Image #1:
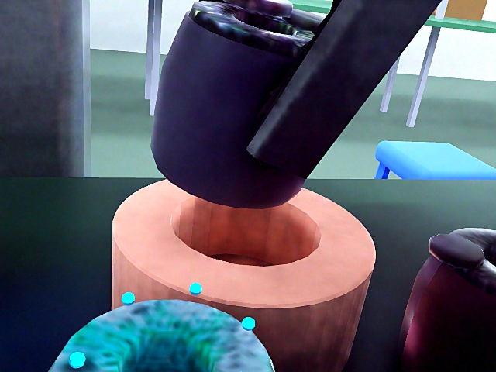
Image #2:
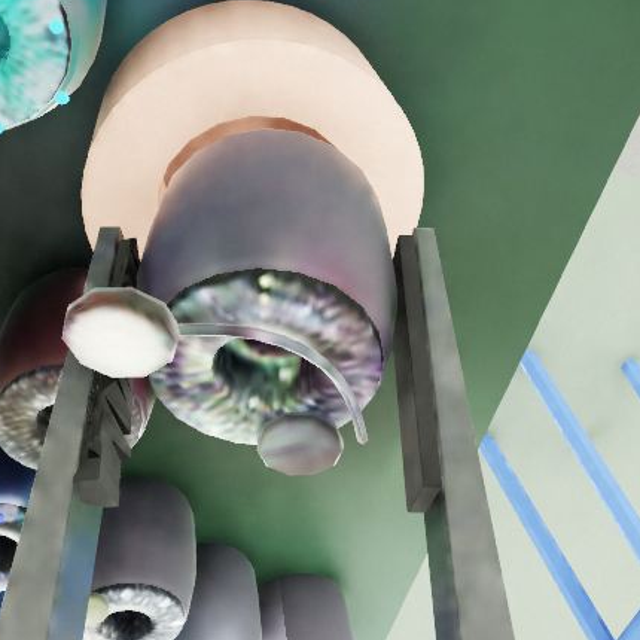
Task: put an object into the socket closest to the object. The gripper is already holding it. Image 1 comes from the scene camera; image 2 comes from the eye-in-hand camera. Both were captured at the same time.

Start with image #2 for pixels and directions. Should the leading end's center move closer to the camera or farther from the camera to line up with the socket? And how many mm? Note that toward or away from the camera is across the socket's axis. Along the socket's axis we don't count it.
farther, 9.2 mm
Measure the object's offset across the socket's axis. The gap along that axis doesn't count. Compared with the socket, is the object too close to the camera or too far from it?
Too close
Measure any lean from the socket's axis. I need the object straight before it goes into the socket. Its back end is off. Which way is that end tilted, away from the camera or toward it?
Away from the camera.
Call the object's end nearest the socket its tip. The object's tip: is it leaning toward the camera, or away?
toward
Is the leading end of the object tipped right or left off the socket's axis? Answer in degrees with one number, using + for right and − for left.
8
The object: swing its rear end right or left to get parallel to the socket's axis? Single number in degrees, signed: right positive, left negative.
8
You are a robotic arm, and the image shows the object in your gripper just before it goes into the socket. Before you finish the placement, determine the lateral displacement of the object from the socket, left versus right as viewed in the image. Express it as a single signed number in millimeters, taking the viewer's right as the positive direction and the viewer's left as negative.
+2.7 mm
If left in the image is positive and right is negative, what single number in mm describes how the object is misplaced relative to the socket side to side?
-2.7 mm
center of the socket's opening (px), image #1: [246, 223]
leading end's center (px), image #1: [227, 167]
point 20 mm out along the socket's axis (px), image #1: [253, 171]
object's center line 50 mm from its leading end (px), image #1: [269, 11]
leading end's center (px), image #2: [270, 219]
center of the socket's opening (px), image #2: [257, 209]
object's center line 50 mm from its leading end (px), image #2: [263, 386]
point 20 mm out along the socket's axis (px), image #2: [265, 250]
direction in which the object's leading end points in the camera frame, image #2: [0.01, -0.57, 0.82]
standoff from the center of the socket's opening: 21.4 mm
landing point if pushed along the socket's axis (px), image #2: [261, 177]
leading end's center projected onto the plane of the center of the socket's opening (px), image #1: [220, 225]
